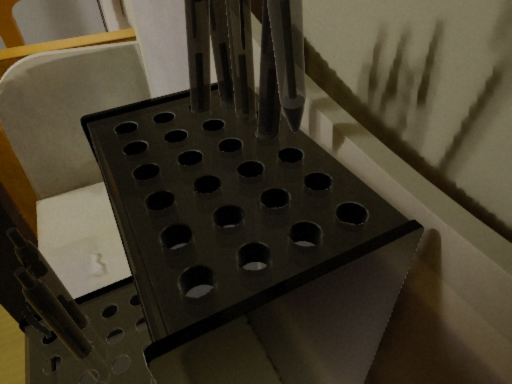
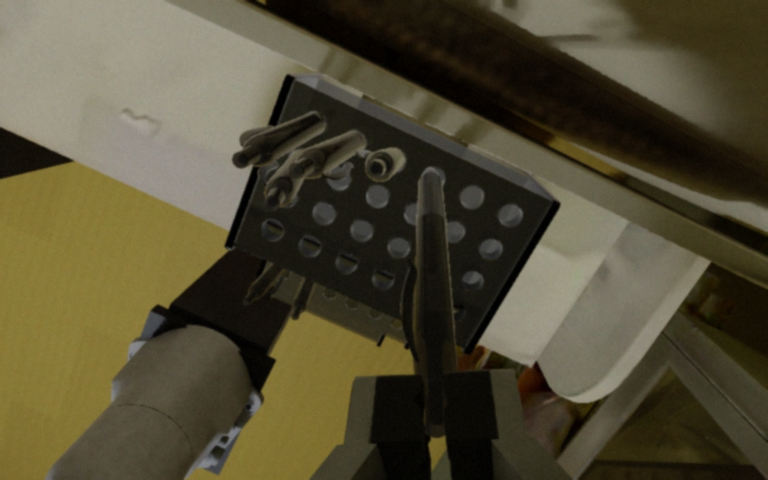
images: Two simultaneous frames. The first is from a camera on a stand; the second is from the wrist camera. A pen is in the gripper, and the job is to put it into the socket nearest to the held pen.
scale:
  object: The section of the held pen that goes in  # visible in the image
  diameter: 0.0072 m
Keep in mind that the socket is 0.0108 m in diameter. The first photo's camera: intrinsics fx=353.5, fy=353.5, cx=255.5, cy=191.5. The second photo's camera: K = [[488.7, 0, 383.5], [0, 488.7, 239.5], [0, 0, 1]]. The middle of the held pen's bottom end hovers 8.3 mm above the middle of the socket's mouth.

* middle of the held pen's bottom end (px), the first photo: (295, 130)
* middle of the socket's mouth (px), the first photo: (290, 154)
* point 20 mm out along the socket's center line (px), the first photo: (292, 112)
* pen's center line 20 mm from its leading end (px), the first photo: (292, 90)
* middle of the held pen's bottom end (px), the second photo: (429, 170)
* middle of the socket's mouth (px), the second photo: (433, 179)
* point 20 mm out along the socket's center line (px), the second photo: (434, 188)
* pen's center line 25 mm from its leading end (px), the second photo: (430, 192)
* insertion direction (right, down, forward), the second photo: [0.07, -0.31, 0.95]
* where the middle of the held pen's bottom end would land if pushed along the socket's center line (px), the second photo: (429, 167)
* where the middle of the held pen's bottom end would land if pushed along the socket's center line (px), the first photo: (294, 147)
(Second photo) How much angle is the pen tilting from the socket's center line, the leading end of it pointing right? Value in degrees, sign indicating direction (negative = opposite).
0
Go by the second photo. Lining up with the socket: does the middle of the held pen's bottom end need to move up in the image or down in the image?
down
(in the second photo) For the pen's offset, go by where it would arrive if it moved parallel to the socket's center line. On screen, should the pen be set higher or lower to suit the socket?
lower
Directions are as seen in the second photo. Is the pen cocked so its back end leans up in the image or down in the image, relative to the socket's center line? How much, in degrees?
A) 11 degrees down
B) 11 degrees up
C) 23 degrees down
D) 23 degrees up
A
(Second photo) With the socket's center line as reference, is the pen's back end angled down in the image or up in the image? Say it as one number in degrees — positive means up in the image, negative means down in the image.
-11
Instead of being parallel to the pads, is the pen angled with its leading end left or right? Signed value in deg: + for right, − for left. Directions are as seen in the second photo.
-1
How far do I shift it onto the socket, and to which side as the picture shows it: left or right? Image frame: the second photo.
1.8 mm to the right
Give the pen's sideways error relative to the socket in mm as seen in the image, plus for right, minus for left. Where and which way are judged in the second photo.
-1.8 mm
